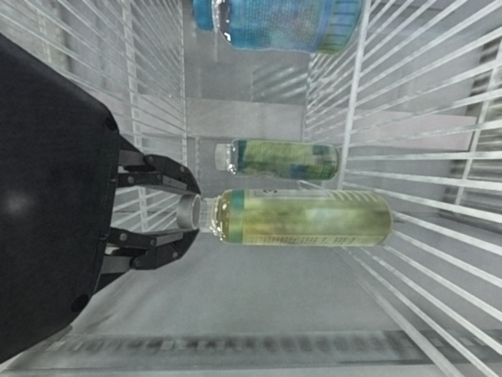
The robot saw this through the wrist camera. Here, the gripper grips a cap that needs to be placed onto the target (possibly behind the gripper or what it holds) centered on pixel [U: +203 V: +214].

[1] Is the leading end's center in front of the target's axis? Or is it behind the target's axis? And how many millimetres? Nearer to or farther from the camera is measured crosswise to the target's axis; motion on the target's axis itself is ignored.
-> Hard to tell from this view: somewhere between 7.0 mm behind and 24.0 mm behind. I'd look again from closer, or from another side.
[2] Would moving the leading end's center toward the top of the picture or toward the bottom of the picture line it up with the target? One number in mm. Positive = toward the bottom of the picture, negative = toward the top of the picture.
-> +2.9
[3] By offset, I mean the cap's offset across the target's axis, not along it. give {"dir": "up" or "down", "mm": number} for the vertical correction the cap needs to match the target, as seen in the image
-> {"dir": "down", "mm": 2.9}
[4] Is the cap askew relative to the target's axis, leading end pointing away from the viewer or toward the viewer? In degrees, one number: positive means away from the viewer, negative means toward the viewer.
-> +1
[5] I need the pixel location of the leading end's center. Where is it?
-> [197, 211]
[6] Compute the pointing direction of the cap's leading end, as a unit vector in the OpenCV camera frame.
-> [1.00, 0.04, 0.08]
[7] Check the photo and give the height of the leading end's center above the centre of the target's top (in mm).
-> 12.7
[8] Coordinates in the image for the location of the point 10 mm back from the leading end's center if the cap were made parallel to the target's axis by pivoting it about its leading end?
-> [188, 211]
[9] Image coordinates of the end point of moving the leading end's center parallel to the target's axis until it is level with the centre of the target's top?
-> [208, 212]
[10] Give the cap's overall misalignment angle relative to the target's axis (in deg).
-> 1
